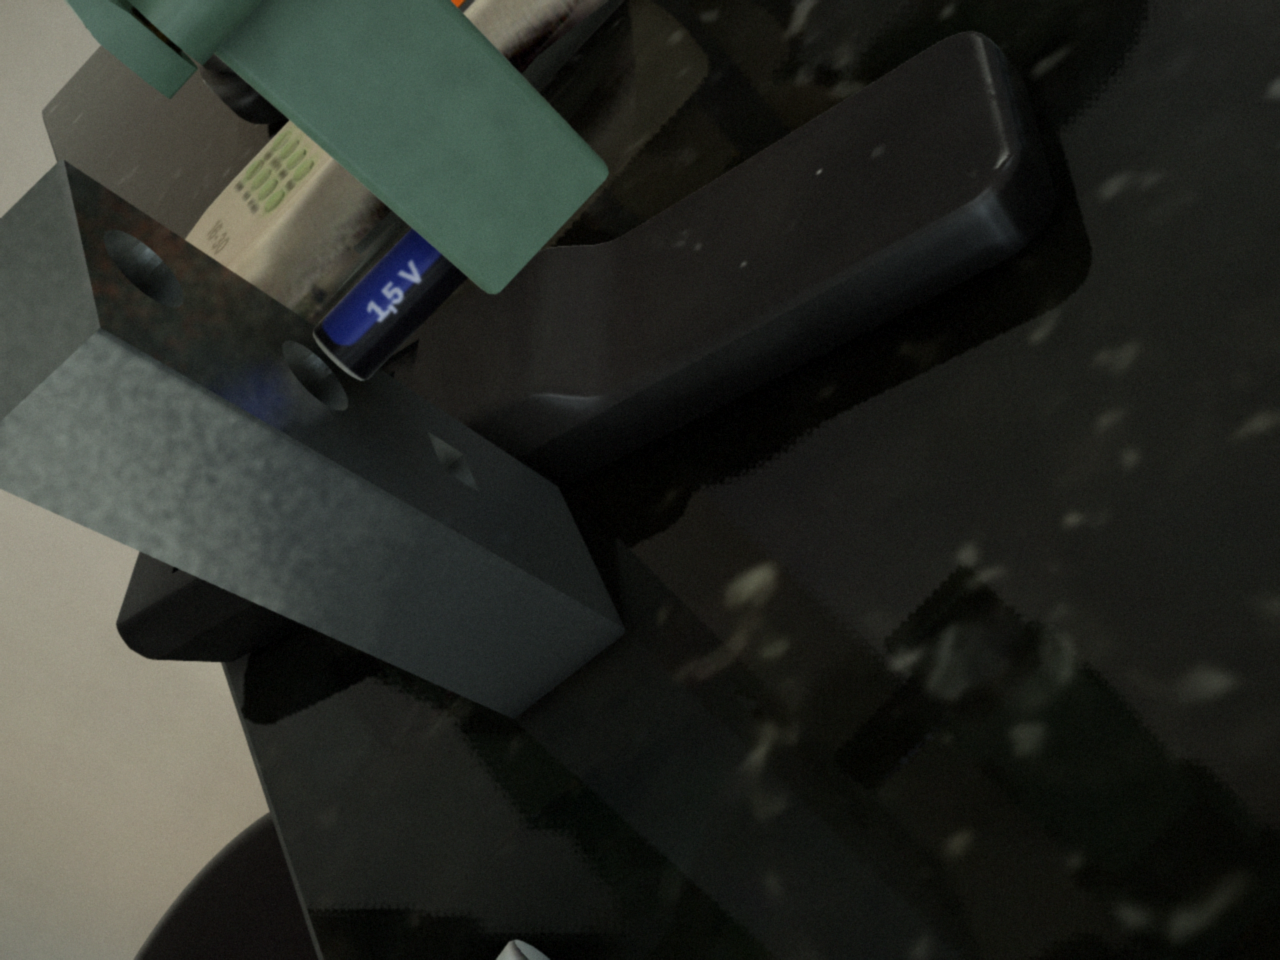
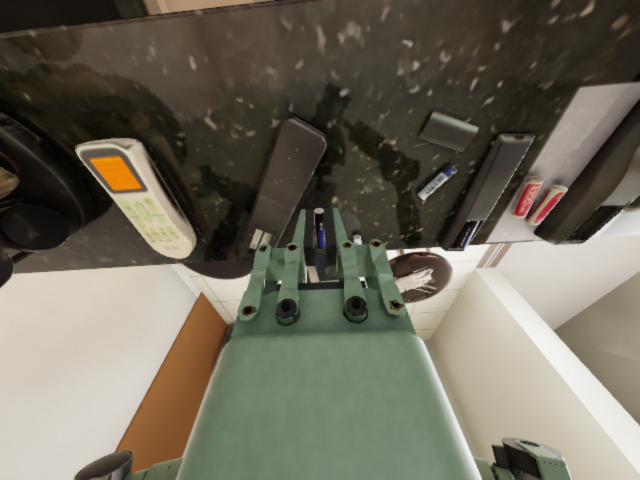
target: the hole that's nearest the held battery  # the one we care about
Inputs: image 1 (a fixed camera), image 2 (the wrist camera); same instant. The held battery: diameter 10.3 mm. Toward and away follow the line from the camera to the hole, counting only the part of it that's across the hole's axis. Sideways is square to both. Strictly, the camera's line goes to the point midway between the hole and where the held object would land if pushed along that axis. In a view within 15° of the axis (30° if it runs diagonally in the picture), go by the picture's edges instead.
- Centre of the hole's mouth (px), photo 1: (315, 375)
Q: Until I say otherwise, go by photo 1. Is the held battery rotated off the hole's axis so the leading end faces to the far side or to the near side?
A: Near side
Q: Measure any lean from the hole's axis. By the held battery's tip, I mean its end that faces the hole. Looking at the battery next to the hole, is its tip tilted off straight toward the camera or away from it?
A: Its tip is tilted off toward the camera.
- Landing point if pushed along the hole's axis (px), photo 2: (320, 248)
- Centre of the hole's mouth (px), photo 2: (323, 249)
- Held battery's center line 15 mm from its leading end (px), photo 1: (410, 282)
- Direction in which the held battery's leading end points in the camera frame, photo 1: [-0.71, 0.70, 0.06]
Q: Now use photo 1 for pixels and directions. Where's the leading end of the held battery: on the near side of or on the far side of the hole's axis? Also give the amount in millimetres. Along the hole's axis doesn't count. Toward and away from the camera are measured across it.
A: Far side, 3.4 mm
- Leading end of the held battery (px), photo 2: (320, 246)
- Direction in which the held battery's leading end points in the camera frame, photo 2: [0.04, 0.77, 0.63]
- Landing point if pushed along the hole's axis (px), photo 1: (322, 370)
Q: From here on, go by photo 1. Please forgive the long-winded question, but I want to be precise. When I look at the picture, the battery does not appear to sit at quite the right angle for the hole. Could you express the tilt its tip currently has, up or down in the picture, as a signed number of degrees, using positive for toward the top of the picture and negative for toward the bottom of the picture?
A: -4°
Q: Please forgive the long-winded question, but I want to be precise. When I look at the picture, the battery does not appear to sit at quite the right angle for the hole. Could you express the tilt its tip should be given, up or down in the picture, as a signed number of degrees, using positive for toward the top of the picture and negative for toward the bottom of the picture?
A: +4°
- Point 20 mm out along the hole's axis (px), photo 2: (326, 234)
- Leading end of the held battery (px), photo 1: (336, 358)
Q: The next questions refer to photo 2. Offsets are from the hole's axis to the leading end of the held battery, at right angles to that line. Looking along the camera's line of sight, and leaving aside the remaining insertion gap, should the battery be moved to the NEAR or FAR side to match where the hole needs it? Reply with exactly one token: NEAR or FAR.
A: NEAR
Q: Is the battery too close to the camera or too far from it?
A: Too far
